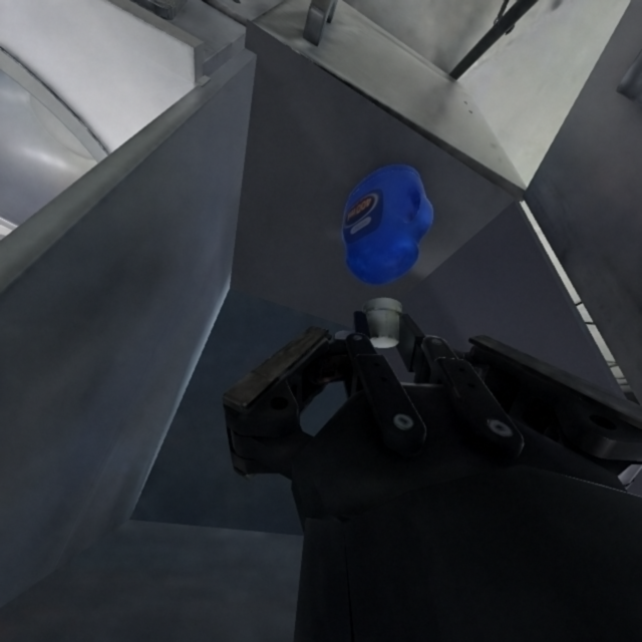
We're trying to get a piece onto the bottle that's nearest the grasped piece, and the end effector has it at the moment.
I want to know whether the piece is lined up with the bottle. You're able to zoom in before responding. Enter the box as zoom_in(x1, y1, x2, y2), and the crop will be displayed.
zoom_in(320, 240, 430, 350)
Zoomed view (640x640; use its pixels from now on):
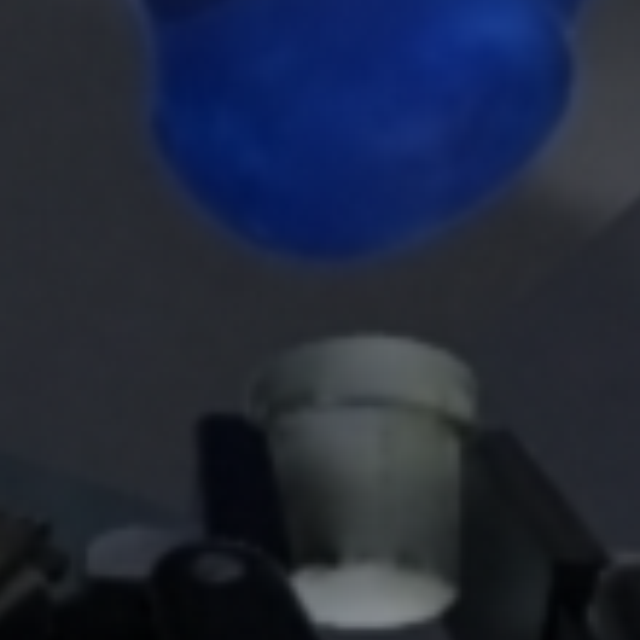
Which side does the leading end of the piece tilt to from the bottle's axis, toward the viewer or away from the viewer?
toward
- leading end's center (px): (357, 392)
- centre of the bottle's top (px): (373, 209)
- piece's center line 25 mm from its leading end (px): (363, 599)
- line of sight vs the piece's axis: 61°
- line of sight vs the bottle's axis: 46°
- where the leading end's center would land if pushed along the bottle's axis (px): (354, 209)
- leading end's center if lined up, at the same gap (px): (378, 393)
